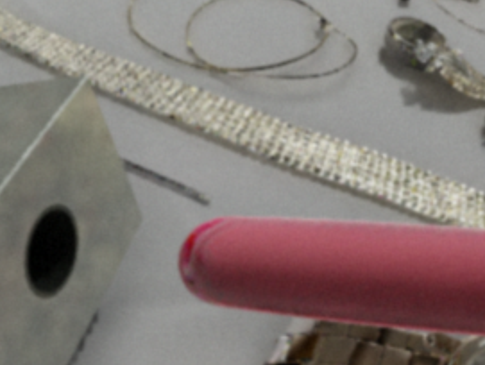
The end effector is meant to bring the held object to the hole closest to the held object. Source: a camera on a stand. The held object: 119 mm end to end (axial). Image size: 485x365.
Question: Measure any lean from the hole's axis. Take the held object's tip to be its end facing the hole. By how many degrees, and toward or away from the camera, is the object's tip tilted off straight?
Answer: 2 degrees, away from the camera.
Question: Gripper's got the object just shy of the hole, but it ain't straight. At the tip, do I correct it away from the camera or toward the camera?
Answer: Toward
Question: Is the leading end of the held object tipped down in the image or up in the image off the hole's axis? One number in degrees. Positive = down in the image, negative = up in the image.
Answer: 1
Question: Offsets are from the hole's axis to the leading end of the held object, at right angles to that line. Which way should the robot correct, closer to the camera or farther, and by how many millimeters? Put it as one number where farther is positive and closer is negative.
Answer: -2.3 mm
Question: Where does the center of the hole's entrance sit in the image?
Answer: (53, 251)
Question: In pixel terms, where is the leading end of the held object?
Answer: (181, 257)
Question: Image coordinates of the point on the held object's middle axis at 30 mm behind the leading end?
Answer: (393, 274)
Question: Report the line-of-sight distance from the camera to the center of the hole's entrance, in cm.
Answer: 8.6 cm
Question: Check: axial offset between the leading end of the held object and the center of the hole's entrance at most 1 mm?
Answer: no
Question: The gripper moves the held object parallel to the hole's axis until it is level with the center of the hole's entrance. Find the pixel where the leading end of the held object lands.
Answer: (61, 246)
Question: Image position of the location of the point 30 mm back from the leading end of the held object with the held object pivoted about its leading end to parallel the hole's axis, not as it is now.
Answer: (392, 277)
